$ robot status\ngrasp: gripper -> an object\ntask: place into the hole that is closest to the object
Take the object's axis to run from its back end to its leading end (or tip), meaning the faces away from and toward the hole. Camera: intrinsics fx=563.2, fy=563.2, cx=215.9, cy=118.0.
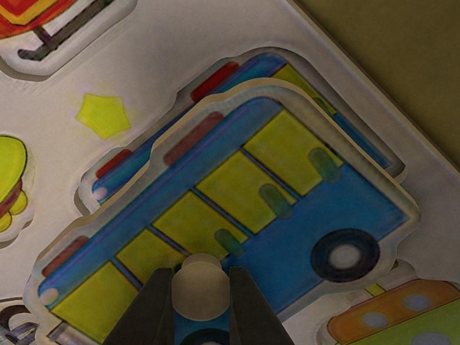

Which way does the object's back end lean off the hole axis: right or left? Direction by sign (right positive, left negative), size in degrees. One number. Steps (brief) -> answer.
Leading end at (204, 262)
10 mm back along its center line: (203, 298)
If it were straight, that would be at (194, 301)
The difference has a component of 7.8 px right
At about 5.31 px/mm, that's 7.8 / 5.31 = 1.5 mm
Its back end leans asin(1.5 / 10) = 9° that way, so its leading end points left
=> 9
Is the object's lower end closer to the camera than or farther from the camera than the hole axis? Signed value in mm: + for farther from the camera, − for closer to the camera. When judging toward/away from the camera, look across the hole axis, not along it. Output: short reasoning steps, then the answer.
Leading end at (204, 262), hole at (217, 197)
Gap along the axis ≈ 23.5 mm
Pushed straight in, it lands at (222, 188)
Its miss has a component of 10.0 px closer to the camera
Scale that way ≈ 3.16 px/mm
Offset = 10.0 / 3.16 = 3.2 mm
=> -3.2
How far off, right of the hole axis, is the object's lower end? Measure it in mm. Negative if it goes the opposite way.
0.7
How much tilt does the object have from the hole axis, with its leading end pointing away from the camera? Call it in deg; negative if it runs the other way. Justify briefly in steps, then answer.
Leading end at (204, 262)
10 mm back along its center line: (203, 298)
If it were straight, that would be at (194, 301)
The difference has a component of 5.1 px closer to the camera
At about 3.45 px/mm, that's 5.1 / 3.45 = 1.5 mm
Its back end leans asin(1.5 / 10) = 9° that way, so its leading end points farther from the camera
=> 9
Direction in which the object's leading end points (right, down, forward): [0.00, -0.44, 0.90]
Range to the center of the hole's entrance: 13.8 cm
